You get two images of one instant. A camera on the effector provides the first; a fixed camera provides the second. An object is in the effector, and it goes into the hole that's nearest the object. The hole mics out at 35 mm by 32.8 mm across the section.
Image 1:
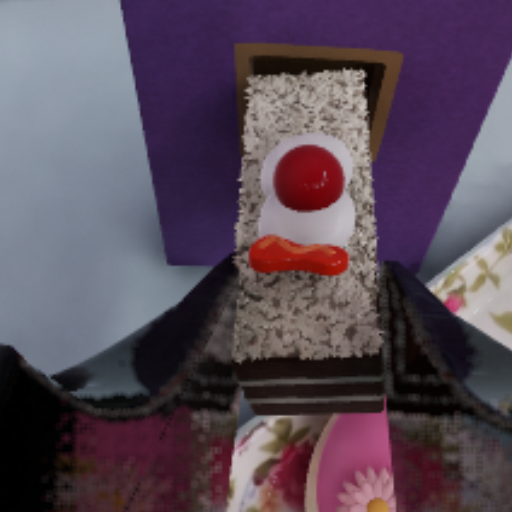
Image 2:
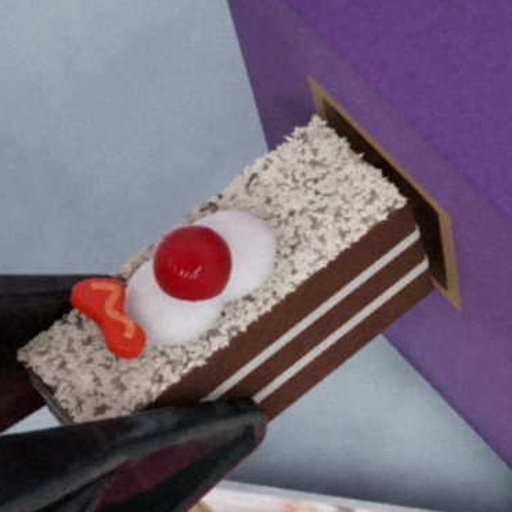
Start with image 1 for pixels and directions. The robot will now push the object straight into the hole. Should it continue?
No. Turn the object 10 degrees clockwise, as seen from its tail end. Then guide it straight in.
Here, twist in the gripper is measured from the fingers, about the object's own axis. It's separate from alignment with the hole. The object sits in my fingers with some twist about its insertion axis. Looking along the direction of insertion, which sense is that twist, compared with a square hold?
Counterclockwise
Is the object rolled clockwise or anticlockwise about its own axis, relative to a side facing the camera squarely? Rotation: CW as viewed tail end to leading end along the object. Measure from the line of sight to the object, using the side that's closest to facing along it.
Anticlockwise
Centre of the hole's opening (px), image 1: (312, 108)
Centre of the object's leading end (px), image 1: (310, 112)
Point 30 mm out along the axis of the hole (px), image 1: (313, 203)
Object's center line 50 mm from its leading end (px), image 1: (311, 284)
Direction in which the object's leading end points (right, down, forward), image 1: [0.01, -0.78, 0.62]
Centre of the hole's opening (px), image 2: (386, 196)
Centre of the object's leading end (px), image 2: (379, 199)
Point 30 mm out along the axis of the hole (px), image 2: (264, 294)
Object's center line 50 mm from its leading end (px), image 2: (171, 361)
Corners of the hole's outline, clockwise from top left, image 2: (321, 94), (437, 210), (449, 293), (340, 184)
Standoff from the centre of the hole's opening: 0.0014 m
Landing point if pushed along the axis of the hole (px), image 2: (384, 195)
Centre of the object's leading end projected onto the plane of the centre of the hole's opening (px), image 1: (310, 108)
